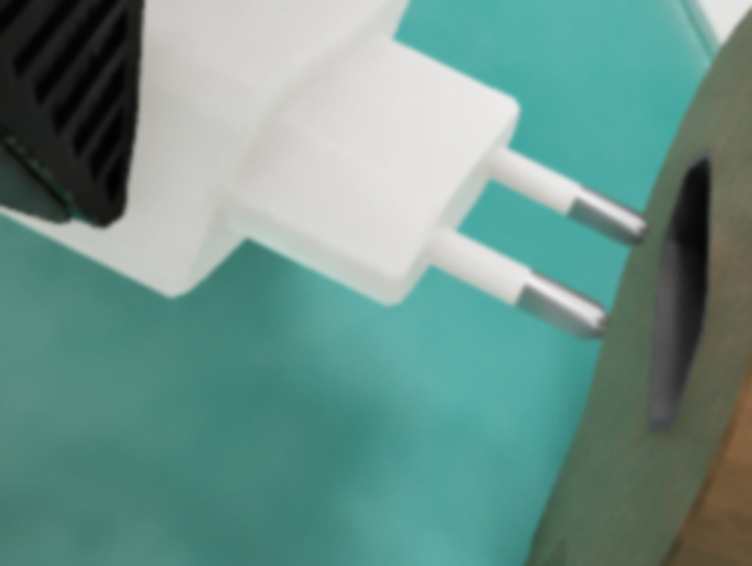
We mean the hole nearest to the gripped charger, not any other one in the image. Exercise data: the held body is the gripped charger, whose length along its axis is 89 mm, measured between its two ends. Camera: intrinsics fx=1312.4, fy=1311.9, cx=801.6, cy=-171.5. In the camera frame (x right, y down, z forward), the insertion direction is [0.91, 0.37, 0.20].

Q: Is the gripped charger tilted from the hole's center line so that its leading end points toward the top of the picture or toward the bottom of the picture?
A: down
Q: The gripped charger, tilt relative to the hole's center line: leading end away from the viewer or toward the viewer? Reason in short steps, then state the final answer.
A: If it were straight, the gripped charger would be seen about 79° from end-on
It's seen about 88° from end-on
Its back end leans 88 - 79 = 9° away from the viewer, so its leading end points toward the viewer
Final answer: toward
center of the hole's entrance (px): [681, 278]
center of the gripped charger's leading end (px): [627, 279]
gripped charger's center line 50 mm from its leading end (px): [200, 67]
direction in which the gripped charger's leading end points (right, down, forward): [0.90, 0.44, 0.00]
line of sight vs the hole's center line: 77°
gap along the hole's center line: 4.9 mm
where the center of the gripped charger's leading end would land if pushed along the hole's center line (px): [671, 293]
